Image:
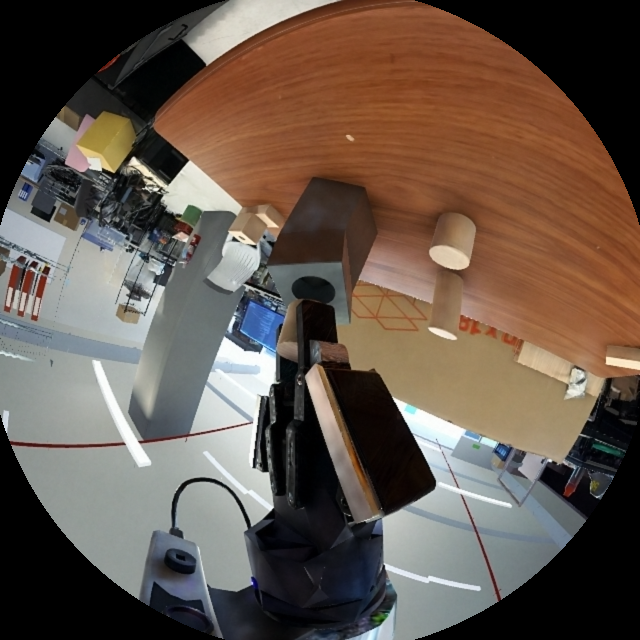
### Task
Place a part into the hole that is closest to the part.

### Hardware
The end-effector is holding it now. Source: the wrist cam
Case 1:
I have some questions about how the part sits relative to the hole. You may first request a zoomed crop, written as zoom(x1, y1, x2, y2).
zoom(250, 250, 350, 350)
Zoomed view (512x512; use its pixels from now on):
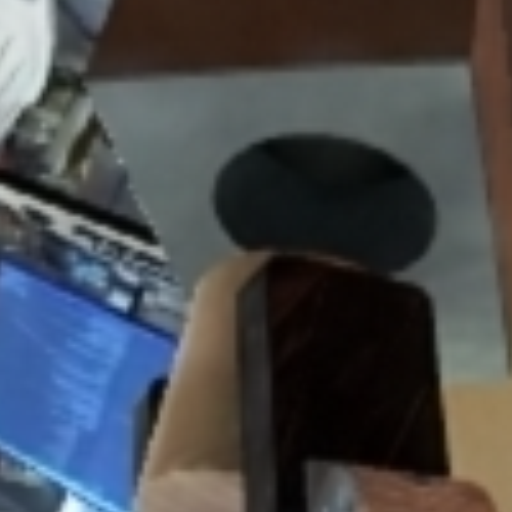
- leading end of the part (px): (305, 321)
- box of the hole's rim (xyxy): [212, 133, 437, 282]
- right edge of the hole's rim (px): (437, 235)
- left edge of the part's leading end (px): (194, 296)
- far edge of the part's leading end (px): (294, 380)
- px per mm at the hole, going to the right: 7.8
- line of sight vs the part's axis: 55.3 degrees
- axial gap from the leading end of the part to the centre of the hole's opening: 13.5 mm
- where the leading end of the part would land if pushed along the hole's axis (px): (320, 237)
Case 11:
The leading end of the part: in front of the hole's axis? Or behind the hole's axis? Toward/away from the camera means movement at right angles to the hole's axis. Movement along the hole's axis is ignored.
behind
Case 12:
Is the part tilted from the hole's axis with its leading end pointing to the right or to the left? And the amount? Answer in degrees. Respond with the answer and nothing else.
right, 2.6 degrees
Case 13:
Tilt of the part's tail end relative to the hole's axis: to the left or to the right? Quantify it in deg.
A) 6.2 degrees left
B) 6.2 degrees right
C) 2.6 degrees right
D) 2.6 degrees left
D
